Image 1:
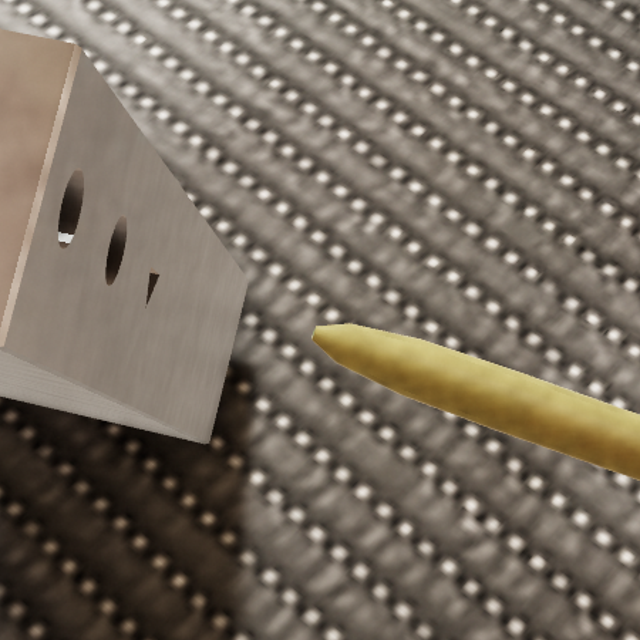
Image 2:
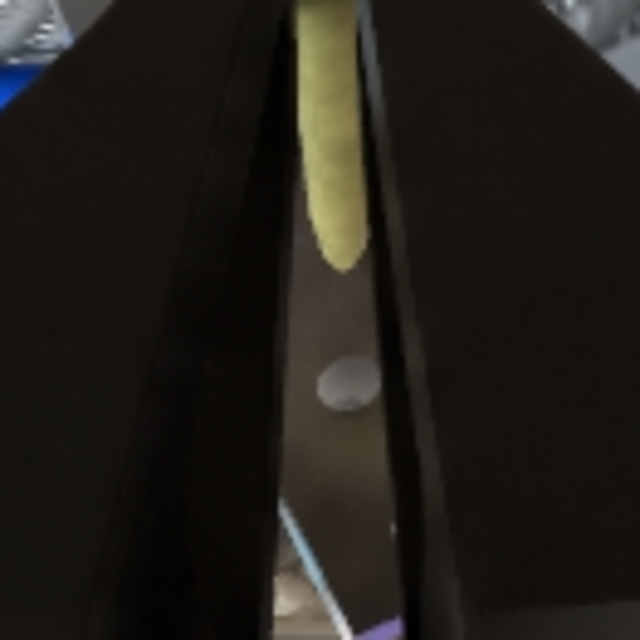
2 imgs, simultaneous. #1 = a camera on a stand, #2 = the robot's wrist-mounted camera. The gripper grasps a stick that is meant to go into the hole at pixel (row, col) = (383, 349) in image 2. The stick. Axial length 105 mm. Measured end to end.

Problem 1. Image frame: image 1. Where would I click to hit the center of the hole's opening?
(116, 250)
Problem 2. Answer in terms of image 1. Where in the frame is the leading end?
(313, 333)
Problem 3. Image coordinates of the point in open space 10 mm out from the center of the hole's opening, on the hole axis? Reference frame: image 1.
(214, 271)
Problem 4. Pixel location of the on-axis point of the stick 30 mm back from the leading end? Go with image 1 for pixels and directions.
(588, 429)
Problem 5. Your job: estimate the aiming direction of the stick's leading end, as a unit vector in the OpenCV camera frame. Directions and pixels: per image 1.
[-0.94, -0.33, -0.11]
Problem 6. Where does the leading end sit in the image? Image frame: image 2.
(345, 266)
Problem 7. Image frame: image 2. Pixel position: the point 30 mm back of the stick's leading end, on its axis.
(332, 73)
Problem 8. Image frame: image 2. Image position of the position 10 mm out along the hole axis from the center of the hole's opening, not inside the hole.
(349, 362)
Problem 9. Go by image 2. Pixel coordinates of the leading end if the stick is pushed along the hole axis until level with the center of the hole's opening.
(345, 317)
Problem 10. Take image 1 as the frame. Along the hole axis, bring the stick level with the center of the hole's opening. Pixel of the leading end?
(124, 291)
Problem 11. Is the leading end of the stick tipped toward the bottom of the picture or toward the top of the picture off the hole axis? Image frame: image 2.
Down
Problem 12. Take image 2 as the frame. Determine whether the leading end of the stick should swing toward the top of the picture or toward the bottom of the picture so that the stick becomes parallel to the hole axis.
Up
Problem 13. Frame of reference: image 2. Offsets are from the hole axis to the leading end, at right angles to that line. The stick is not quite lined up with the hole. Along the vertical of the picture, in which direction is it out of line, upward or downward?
Upward
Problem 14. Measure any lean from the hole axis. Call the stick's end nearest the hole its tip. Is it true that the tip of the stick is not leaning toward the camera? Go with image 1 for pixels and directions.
No
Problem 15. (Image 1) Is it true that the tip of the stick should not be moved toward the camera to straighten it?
Yes
